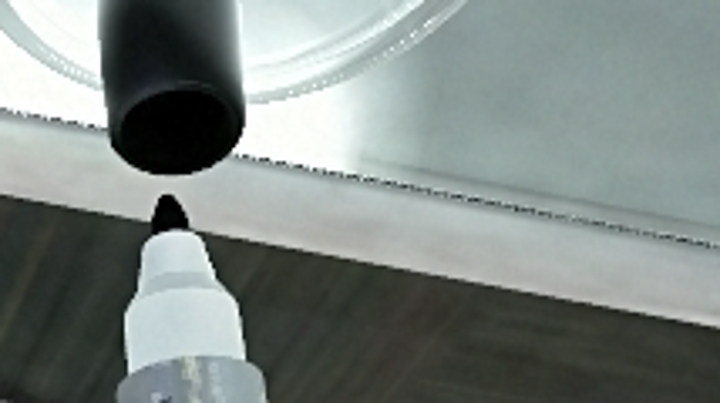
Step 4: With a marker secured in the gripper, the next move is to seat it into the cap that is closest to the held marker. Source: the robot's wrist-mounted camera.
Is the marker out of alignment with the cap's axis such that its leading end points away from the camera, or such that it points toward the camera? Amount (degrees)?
11.3° toward
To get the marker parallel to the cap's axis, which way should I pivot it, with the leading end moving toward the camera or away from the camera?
Away
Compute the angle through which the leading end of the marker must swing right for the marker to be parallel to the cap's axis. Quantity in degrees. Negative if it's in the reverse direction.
+2.4
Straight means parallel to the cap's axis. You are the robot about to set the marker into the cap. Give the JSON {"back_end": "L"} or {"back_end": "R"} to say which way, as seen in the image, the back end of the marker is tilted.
{"back_end": "R"}
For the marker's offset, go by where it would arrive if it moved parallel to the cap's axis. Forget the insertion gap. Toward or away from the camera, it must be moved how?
Away from the camera
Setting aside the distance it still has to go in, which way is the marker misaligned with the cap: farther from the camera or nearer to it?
Nearer
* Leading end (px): (166, 196)
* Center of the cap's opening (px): (176, 131)
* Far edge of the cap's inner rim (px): (179, 170)
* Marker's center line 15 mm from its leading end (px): (180, 312)
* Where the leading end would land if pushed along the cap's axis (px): (161, 122)
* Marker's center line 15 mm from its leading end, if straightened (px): (173, 298)
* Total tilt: 11.5°
